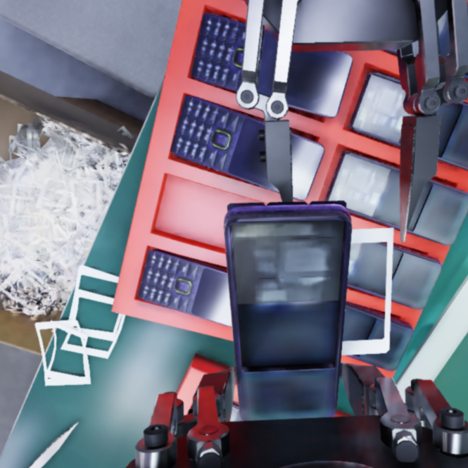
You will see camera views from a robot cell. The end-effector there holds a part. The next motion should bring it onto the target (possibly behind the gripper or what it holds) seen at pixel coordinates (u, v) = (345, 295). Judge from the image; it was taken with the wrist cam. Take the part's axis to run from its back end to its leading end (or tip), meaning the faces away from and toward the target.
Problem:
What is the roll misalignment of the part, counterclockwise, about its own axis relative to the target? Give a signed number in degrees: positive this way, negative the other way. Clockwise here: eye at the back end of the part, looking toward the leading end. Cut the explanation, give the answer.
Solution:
-1
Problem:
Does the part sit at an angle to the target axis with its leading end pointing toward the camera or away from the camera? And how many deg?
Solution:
13° toward
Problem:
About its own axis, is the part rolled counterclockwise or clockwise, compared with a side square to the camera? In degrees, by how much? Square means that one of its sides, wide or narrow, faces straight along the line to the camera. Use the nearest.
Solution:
4° clockwise
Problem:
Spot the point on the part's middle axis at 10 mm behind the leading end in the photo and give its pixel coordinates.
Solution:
(288, 331)
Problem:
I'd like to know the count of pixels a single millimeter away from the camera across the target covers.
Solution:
1.7
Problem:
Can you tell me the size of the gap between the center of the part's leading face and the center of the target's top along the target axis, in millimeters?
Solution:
15.6
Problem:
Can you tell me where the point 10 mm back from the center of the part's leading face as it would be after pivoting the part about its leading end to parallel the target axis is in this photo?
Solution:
(288, 327)
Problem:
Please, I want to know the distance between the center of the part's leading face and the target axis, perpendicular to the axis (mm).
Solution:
32.2
